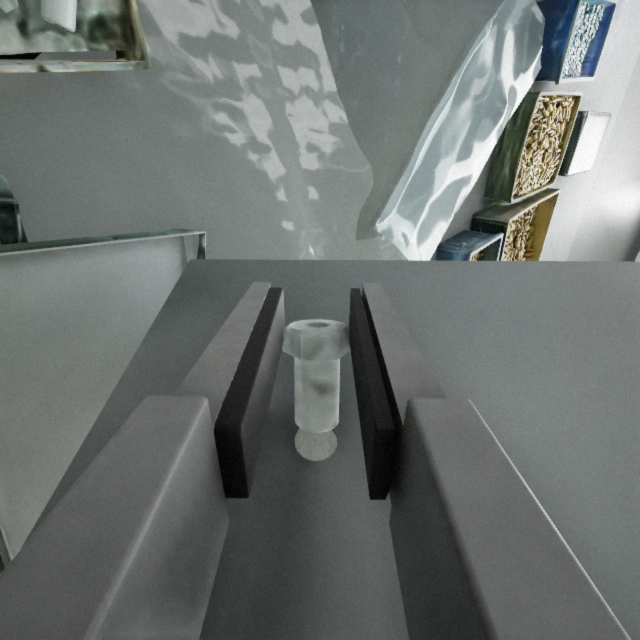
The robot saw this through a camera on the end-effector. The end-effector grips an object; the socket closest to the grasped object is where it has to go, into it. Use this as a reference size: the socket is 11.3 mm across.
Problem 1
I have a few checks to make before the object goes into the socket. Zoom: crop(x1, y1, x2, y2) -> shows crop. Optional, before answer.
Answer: crop(150, 290, 380, 520)
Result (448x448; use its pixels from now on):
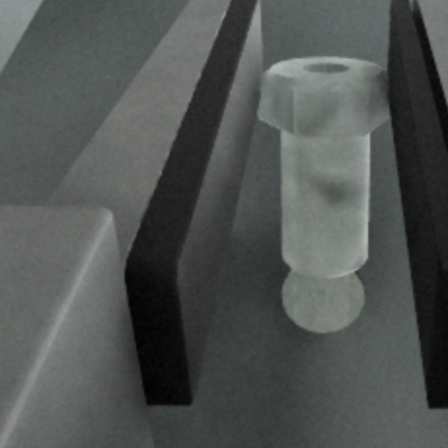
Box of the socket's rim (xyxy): [281, 256, 365, 333]
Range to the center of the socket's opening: 9.6 cm
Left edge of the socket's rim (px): [281, 294]
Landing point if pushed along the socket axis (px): [325, 291]
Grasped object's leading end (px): [324, 258]
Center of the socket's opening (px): [323, 293]
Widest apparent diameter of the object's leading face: 86 px
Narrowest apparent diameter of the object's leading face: 42 px
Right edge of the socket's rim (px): [365, 291]
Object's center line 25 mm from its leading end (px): [326, 68]

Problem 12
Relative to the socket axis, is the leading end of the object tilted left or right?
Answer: Left

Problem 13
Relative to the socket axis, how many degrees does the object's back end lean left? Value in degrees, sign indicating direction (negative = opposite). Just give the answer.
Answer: -1.6

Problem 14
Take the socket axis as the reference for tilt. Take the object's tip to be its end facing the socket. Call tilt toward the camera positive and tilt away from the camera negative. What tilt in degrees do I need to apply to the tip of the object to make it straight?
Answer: -29.4°

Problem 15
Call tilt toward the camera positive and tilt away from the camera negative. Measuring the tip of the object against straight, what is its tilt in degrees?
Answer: +29.4°
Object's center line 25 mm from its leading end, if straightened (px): [322, 123]
